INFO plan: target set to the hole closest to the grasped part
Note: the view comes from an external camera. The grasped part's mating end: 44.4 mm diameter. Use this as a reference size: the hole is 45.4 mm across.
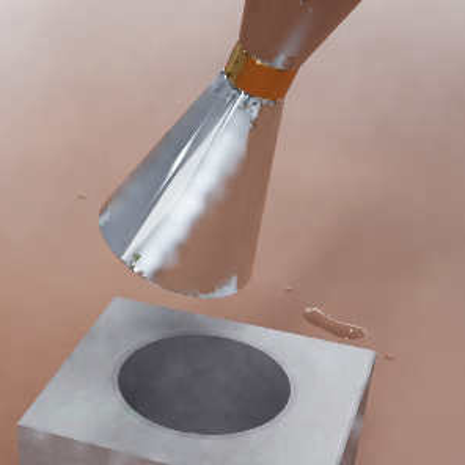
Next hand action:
Swing the grasped part's top 19.4° left and 7.2° away from the camera, pivoting on its bottom. Shift the grasped part 9.9 mm right and 24.5 mm towards the camera. Then push it straight in.
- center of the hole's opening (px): (203, 381)
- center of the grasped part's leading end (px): (175, 241)
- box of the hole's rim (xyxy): [118, 335, 290, 434]
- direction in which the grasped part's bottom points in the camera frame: [-0.29, 0.67, 0.68]
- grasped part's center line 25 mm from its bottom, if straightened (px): (180, 154)
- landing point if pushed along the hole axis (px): (170, 329)
